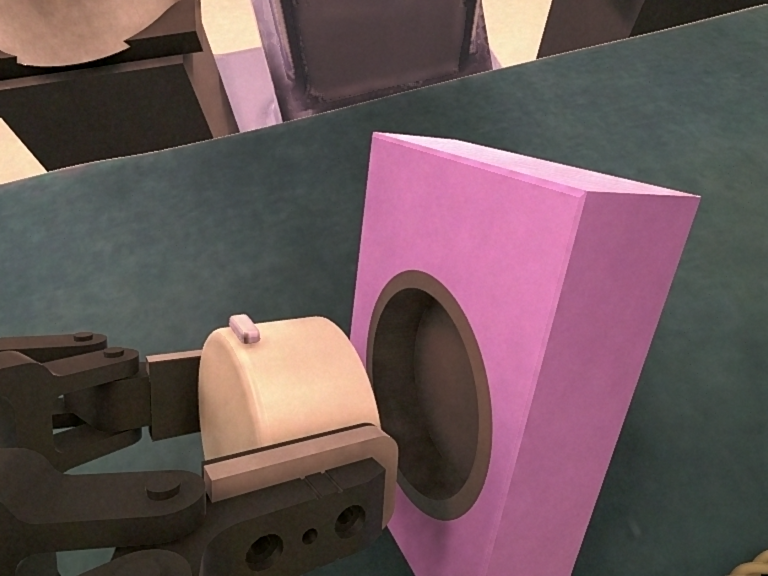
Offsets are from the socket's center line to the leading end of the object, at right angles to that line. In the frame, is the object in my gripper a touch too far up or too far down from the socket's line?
down
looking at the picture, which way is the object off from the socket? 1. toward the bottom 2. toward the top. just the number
1
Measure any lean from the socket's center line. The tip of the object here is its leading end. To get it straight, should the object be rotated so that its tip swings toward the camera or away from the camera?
Toward the camera
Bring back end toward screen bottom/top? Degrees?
Toward screen top, 4°
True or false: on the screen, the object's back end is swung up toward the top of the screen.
False
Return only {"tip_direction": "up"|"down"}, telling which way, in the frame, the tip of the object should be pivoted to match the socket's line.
{"tip_direction": "down"}
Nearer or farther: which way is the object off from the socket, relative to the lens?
Farther
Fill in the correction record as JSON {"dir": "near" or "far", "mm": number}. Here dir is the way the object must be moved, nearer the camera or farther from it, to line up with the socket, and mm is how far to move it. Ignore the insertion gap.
{"dir": "near", "mm": 1.7}
